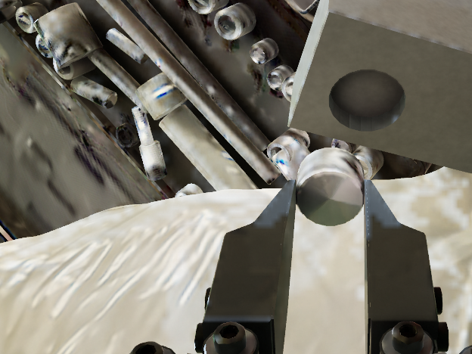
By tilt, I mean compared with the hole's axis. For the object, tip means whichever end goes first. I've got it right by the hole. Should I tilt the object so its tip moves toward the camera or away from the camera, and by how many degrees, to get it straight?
Tip toward the camera, 11°

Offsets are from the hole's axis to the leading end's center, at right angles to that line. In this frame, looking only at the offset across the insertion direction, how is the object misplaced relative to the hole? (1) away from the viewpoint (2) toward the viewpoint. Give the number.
1

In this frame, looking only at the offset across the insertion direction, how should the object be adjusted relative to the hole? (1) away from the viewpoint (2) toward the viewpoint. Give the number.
2

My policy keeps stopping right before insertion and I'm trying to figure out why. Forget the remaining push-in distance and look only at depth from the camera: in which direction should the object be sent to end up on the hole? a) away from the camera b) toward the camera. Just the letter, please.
b

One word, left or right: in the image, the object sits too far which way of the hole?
left

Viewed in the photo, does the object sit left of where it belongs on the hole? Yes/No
Yes
